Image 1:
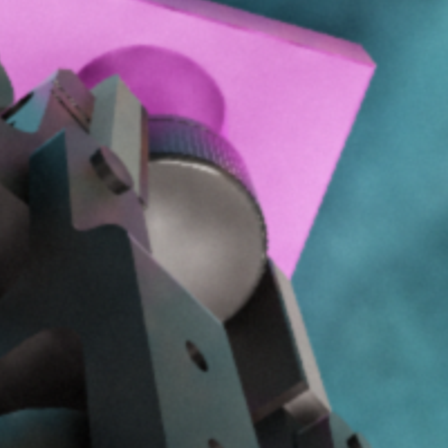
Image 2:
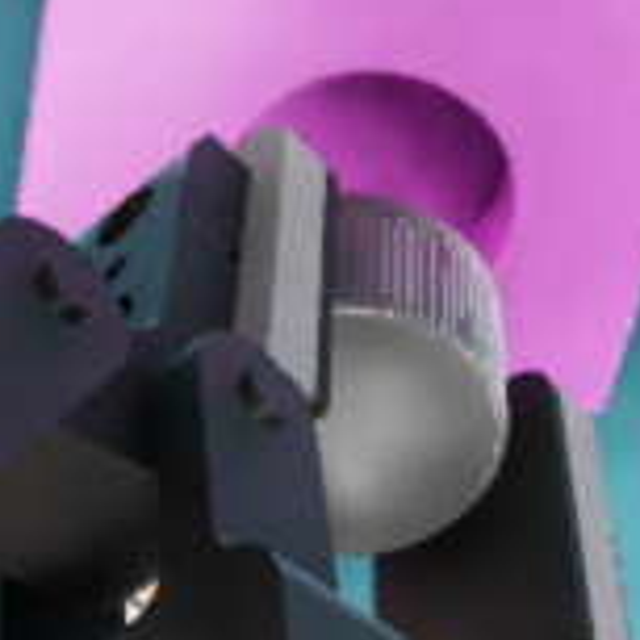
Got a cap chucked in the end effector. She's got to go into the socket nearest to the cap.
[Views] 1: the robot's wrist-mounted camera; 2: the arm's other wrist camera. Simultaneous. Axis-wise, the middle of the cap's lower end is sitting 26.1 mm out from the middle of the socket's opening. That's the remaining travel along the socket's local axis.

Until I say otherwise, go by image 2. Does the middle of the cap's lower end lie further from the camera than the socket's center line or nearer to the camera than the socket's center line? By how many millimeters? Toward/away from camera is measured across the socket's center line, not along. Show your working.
Image 2: leading end at [343, 322], socket at [368, 201]
Image 1: leading end at [159, 205], socket at [143, 129]
Let g be the gap along the axis, d the offset away from image 2's camera, and s the offset to the right in image 2
s ≈ -2.7 mm
In image 2 it looks 11.4 mm out along the axis: 0.51 g + 0.86 d + 0.01 s = 11.4
In image 1 it looks 11.6 mm out along the axis: 0.36 g - 0.93 d - 0.03 s = 11.6
Solving: g = 26.2 mm, d = -2.2 mm
Answer: 2.2 mm nearer
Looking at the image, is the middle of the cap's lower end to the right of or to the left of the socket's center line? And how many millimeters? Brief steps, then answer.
Leading end at [343, 322], socket at [368, 201]
Gap along the axis ≈ 26.1 mm
Pushed straight in, it lands at [343, 183]
Its miss has a component of 25.3 px to the left
Scale that way ≈ 9.47 px/mm
Offset = 25.3 / 9.47 = 2.7 mm
Answer: 2.7 mm left
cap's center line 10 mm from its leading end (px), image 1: [162, 232]
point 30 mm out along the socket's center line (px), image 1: [142, 201]
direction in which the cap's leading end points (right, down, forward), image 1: [-0.07, -0.45, 0.89]
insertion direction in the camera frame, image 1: [-0.04, -0.48, 0.88]
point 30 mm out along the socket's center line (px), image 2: [372, 366]
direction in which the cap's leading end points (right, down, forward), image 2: [0.03, -0.57, 0.82]
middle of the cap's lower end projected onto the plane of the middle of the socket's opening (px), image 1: [157, 142]
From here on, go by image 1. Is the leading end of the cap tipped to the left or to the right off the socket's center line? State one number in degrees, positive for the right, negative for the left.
-2
